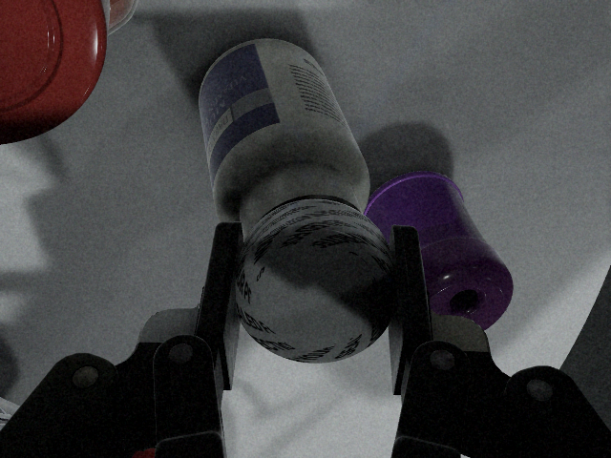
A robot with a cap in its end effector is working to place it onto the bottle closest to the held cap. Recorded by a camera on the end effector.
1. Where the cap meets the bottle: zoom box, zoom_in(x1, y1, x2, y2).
zoom_in(230, 160, 440, 370)
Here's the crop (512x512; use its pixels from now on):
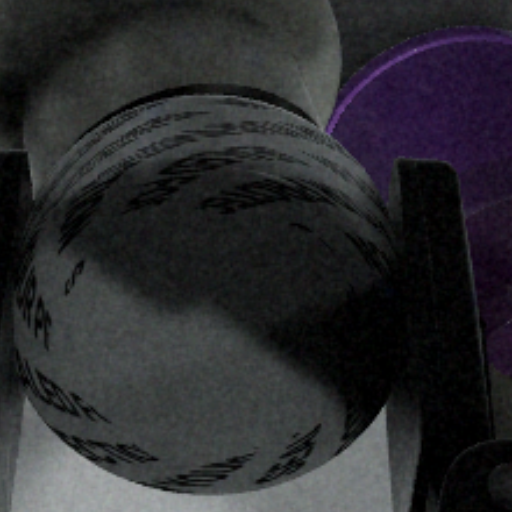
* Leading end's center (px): (209, 256)
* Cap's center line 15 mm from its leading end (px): (205, 331)
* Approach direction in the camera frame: [-0.20, -0.64, 0.75]
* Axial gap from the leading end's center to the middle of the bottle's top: 8.3 mm
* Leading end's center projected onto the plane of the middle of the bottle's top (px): (193, 205)
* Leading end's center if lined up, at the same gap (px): (206, 254)
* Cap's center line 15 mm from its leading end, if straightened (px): (240, 357)

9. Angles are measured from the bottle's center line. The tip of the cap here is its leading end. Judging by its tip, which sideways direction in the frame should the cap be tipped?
Left

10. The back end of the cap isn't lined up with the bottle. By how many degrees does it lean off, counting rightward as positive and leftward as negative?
-10°

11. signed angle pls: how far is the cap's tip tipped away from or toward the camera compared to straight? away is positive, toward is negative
+17°

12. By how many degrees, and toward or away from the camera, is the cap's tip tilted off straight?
17 degrees, away from the camera.
